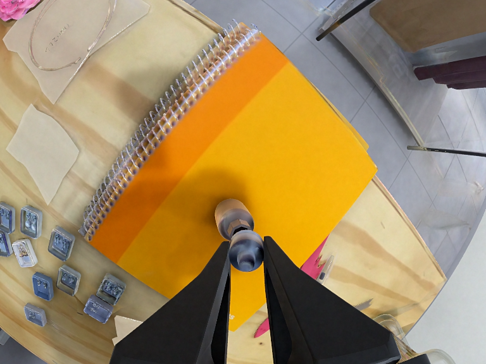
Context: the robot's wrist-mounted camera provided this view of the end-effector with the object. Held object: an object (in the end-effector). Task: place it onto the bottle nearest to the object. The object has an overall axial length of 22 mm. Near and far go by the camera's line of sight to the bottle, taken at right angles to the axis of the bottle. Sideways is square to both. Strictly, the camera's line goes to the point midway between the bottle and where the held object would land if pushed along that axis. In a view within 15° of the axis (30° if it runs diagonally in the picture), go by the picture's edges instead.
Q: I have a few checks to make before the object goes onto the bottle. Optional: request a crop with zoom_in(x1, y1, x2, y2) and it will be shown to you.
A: zoom_in(180, 200, 280, 300)
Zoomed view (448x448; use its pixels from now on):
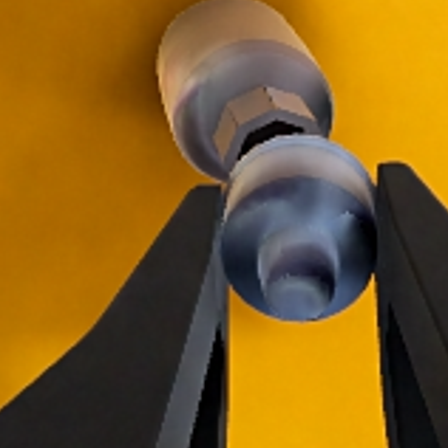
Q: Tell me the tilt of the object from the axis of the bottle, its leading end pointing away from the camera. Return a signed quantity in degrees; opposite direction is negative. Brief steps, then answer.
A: Leading end at (301,207)
20 mm back along its center line: (300,286)
If it were straight, that would be at (347,298)
The difference has a component of 28.3 px closer to the camera
At about 9.21 px/mm, that's 28.3 / 9.21 = 3.1 mm
Its back end leans asin(3.1 / 20) = 9° that way, so its leading end points farther from the camera
Answer: 9
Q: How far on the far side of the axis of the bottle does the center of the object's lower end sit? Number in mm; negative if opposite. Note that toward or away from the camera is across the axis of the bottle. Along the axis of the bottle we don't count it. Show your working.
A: Leading end at (301,207), bottle at (277,158)
Gap along the axis ≈ 12.6 mm
Pushed straight on, it lands at (279,163)
Its miss has a component of 5.0 px farther from the camera
Scale that way ≈ 7.63 px/mm
Offset = 5.0 / 7.63 = 0.7 mm
Answer: 0.7
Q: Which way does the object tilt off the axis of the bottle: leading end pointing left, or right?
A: Right
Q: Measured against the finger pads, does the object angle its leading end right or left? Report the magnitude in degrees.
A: 1° right
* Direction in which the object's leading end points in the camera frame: [0.02, -0.10, 0.99]
